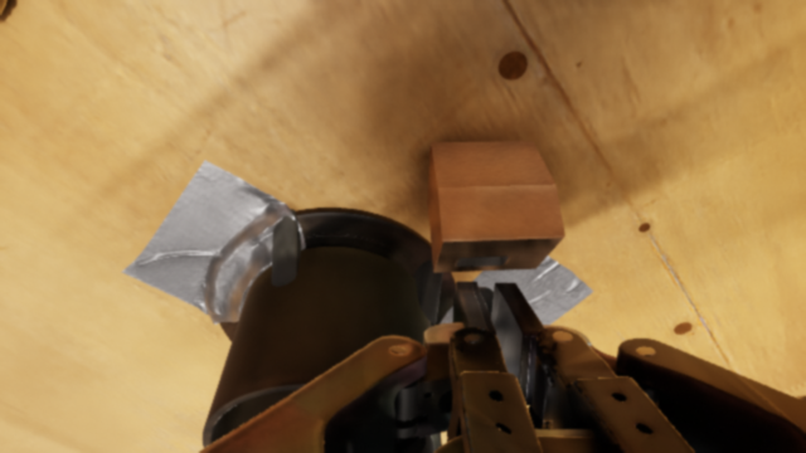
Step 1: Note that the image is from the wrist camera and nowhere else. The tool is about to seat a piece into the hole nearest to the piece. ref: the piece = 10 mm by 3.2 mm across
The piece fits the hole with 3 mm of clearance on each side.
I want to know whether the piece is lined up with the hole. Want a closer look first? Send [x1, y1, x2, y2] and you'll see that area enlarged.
[420, 200, 550, 330]
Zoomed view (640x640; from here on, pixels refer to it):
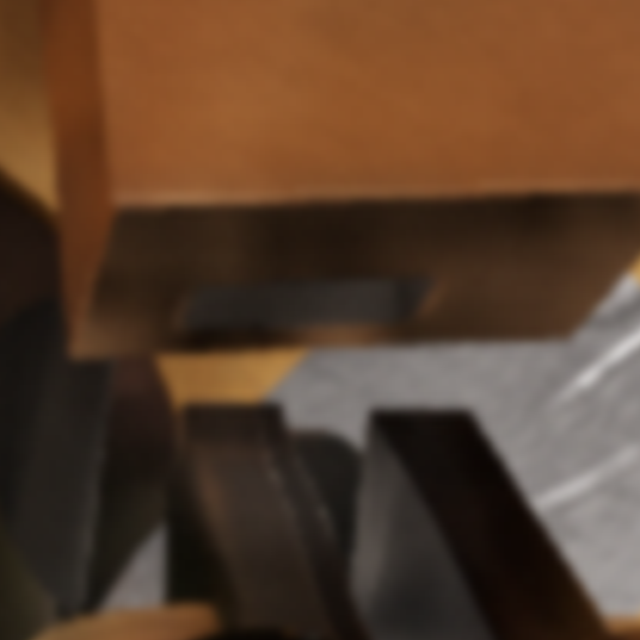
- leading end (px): (303, 434)
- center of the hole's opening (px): (307, 303)
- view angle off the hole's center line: 72°
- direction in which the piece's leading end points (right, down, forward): [0.01, -0.93, 0.37]
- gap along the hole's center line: 5 mm
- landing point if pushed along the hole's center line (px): (295, 365)
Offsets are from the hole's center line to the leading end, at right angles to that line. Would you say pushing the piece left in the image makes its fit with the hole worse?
Yes
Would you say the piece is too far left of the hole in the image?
Yes
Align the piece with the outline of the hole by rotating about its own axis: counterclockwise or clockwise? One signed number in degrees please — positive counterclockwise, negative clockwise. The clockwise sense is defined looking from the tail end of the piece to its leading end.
-12
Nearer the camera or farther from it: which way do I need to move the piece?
Nearer the camera.
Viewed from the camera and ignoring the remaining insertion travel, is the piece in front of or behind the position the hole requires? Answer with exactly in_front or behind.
behind
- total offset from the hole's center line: 14 mm
